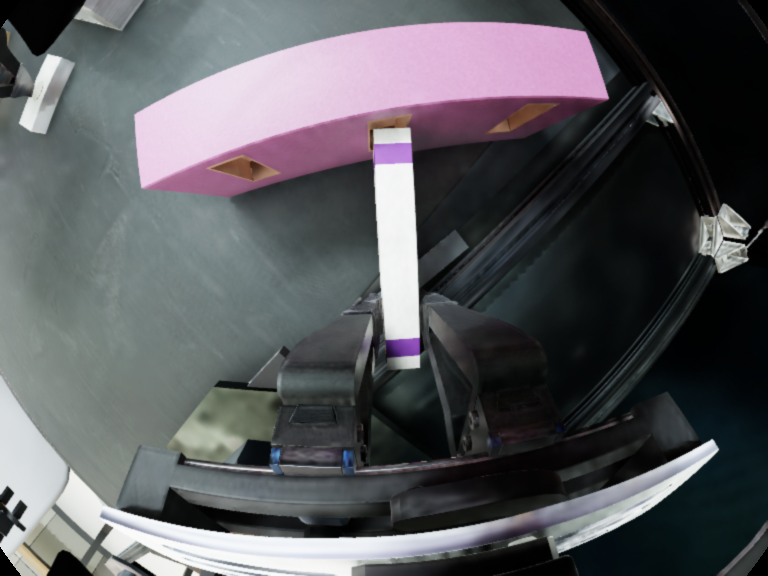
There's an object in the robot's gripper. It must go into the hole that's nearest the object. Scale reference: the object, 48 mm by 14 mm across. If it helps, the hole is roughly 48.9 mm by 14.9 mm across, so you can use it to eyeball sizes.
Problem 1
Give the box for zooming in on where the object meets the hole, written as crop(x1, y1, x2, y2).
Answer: crop(200, 60, 570, 430)
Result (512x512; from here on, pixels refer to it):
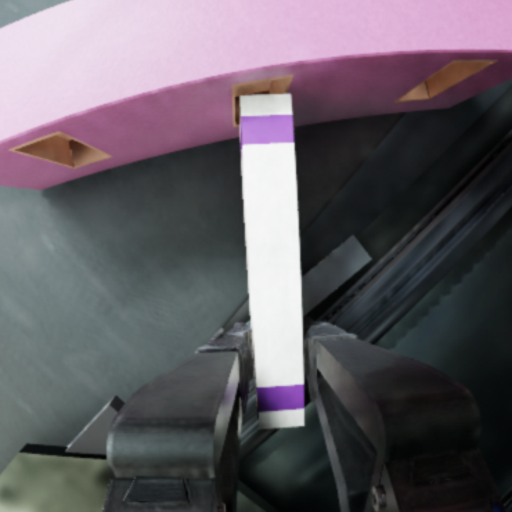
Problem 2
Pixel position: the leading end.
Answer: (261, 113)
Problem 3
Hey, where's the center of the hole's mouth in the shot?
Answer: (258, 104)
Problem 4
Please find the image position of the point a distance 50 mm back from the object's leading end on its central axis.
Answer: (269, 265)
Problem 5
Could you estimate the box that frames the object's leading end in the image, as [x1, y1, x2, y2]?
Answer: [239, 93, 291, 128]
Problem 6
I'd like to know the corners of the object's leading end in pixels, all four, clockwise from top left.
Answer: (239, 95), (291, 93), (276, 126), (239, 128)
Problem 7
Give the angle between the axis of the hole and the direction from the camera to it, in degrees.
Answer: 75.9°
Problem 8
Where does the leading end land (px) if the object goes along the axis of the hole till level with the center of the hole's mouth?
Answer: (259, 106)
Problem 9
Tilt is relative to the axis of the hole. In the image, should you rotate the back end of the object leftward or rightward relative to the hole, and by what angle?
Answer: Rightward, 8.7°
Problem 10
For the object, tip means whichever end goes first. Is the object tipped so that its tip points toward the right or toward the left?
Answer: Its tip points toward the right.
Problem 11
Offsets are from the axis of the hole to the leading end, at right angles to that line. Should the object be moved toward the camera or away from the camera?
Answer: toward the camera
